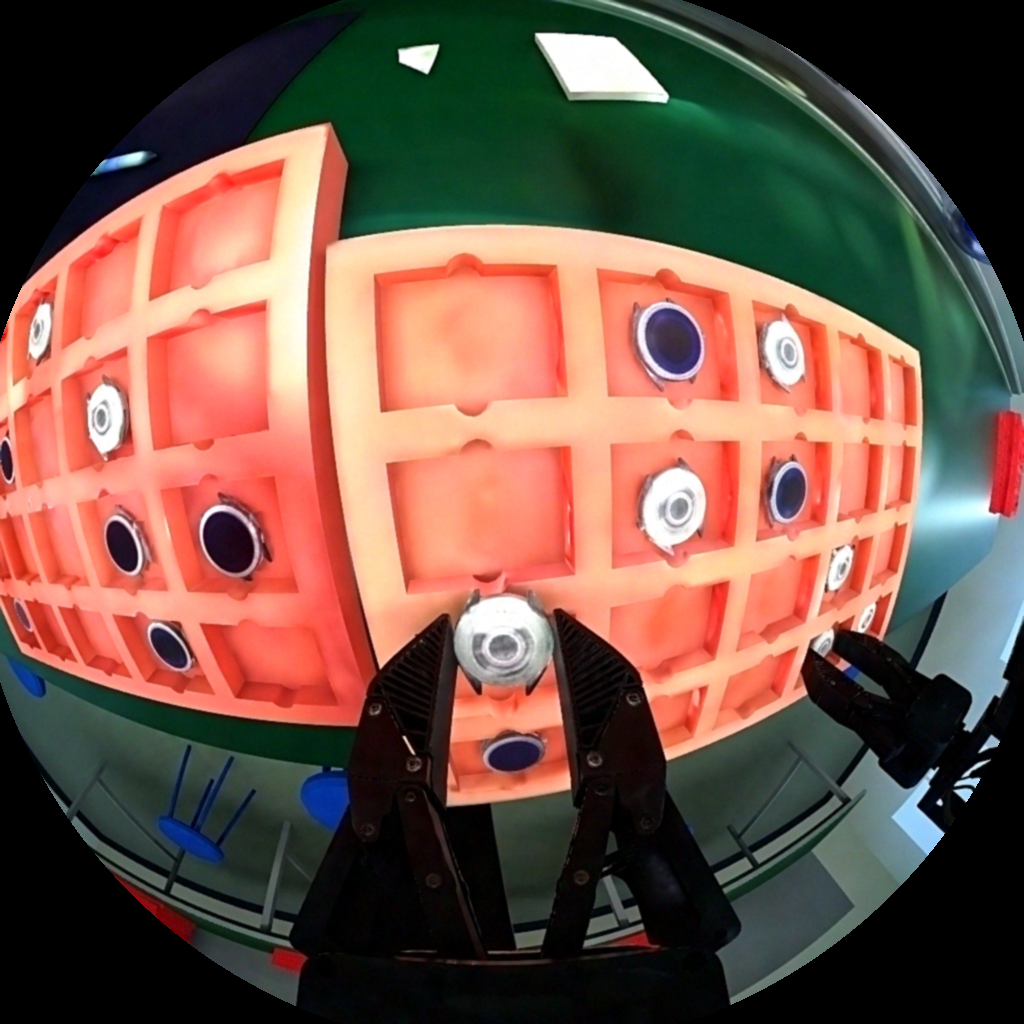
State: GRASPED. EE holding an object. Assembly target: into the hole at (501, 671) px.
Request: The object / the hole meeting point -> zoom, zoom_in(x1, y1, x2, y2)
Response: zoom_in(200, 380, 610, 790)
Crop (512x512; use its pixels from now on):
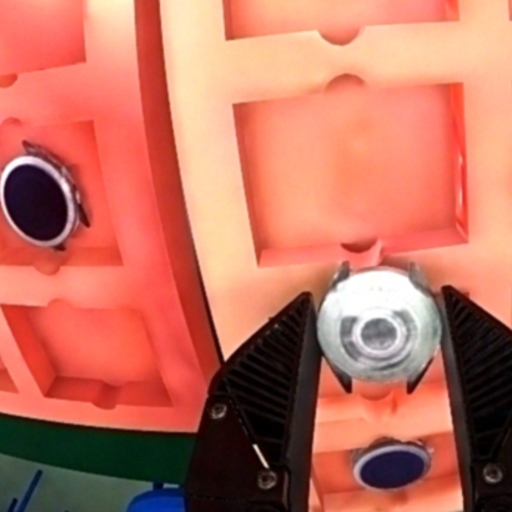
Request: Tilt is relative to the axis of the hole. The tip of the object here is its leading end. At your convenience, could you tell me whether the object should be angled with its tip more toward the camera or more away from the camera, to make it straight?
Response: Toward
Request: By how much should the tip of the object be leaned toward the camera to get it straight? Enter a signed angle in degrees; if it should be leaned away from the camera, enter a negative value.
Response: 12.4°
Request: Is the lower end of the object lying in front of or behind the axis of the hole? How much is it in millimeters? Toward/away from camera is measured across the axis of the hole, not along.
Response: 33 mm in front
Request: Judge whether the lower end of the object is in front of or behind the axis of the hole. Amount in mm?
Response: 33 mm in front
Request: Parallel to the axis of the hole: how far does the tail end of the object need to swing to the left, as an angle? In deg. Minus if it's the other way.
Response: -6.6
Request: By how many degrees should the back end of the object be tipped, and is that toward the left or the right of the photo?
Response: 6.6°, toward the right.
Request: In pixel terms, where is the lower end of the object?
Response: [379, 322]
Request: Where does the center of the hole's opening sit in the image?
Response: [376, 364]
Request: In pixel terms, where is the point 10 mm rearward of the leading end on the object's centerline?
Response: [379, 334]
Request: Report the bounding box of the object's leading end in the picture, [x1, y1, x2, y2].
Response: [319, 265, 439, 373]
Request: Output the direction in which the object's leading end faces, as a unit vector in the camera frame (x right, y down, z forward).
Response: [-0.01, -0.06, 1.00]
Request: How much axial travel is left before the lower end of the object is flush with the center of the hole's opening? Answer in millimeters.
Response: 18 mm
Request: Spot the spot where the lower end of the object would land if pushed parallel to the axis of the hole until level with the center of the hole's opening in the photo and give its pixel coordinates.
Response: [372, 296]
